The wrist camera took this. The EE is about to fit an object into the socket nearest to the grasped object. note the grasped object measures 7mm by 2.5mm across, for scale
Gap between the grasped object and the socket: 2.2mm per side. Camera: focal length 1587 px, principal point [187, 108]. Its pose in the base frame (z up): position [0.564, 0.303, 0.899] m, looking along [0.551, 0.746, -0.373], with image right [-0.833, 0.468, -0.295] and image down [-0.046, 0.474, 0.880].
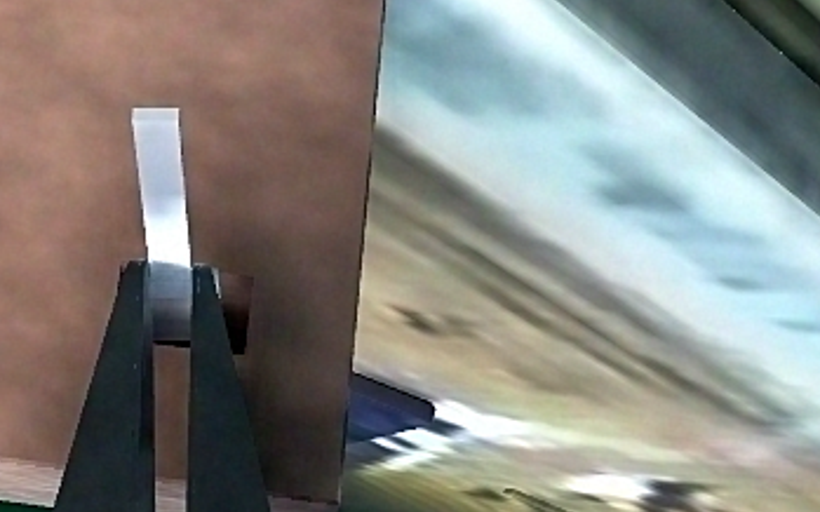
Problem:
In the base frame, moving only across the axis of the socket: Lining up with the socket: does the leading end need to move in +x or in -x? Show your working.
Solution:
Move right ≈ 0.7 mm, along [-0.82, 0.44, -0.38]
Move away from the camera ≈ 3.7 mm, along [0.33, -0.18, -0.93]
x: 0.7 × -0.82 + 3.7 × 0.33 = 0.6 mm
=> +x
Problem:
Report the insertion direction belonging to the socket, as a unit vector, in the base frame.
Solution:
[0.47, 0.88, 0.00]
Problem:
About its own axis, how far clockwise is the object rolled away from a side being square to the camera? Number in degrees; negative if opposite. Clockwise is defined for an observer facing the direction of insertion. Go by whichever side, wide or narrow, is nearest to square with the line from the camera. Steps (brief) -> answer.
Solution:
Across its leading end, its midline runs from [131, 326] to [219, 326]
Square to the camera, that would run from [131, 331] to [219, 322]
So it's rolled about 7° clockwise
=> 7
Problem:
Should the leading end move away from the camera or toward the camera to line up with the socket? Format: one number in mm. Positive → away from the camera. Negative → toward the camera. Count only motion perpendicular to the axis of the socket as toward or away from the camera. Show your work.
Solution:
Leading end at [175, 326], socket at [182, 307]
Gap along the axis ≈ 7.4 mm
Pushed straight in, it lands at [178, 350]
Its miss has a component of 42.7 px toward the camera
Scale that way ≈ 11.59 px/mm
Offset = 42.7 / 11.59 = 3.7 mm
=> 3.7
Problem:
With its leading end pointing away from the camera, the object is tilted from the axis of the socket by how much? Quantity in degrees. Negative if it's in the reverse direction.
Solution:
-12
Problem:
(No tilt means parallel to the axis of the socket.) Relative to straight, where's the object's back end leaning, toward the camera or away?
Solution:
It's leaning away from the camera.
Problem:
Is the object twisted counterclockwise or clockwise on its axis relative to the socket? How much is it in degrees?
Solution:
6° counterclockwise
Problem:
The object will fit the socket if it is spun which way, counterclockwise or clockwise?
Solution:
clockwise
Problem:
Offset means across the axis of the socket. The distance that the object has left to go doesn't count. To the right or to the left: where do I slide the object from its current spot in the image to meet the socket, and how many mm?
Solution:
To the right, 0.7 mm
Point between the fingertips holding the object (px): [172, 244]
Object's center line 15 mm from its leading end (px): [165, 228]
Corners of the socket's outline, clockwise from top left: [121, 260], [253, 276], [244, 355], [109, 338]
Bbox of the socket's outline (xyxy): [109, 260, 253, 355]
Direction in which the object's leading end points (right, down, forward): [0.04, 0.58, 0.81]
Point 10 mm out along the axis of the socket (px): [179, 271]
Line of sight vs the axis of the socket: 16°
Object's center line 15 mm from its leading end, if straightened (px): [169, 269]
